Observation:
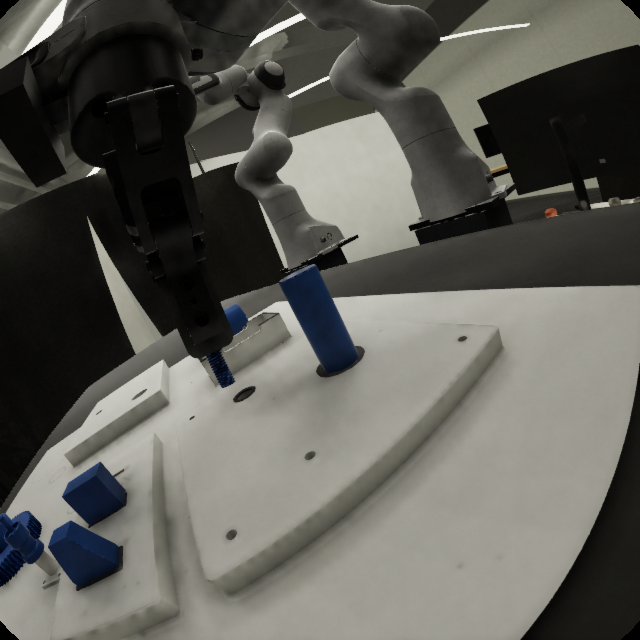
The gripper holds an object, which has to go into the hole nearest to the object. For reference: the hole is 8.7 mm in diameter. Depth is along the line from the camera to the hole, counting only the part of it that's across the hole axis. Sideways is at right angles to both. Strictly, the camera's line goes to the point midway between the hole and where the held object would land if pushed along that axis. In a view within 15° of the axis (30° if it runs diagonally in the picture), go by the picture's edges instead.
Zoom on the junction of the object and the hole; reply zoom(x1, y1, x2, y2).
zoom(170, 340, 270, 440)
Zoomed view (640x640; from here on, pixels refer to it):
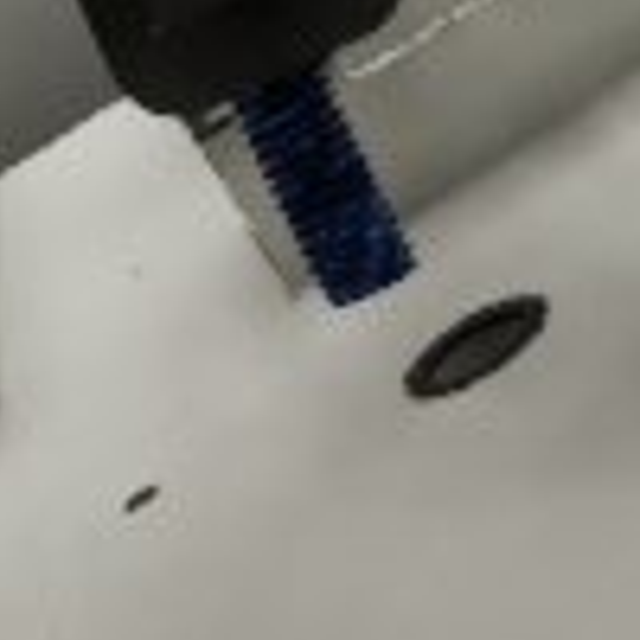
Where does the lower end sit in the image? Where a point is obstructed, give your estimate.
(373, 284)
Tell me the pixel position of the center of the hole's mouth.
(475, 346)
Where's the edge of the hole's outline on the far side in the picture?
(464, 329)
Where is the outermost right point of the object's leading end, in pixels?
(420, 260)
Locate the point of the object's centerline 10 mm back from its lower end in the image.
(313, 165)
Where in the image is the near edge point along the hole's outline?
(488, 363)
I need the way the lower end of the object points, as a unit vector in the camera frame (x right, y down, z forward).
[0.40, 0.91, 0.12]
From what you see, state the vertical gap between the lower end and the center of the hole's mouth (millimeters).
7
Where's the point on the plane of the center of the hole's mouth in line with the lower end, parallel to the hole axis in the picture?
(421, 358)
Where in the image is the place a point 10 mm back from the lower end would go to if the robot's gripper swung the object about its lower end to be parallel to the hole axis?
(303, 174)
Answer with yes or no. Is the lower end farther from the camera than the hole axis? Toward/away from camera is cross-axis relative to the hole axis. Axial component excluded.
yes
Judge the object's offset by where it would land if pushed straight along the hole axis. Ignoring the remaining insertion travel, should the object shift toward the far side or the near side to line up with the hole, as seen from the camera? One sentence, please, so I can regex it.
It should shift toward the near side.
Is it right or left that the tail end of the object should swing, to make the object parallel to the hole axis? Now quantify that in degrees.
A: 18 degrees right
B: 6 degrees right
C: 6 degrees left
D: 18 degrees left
C
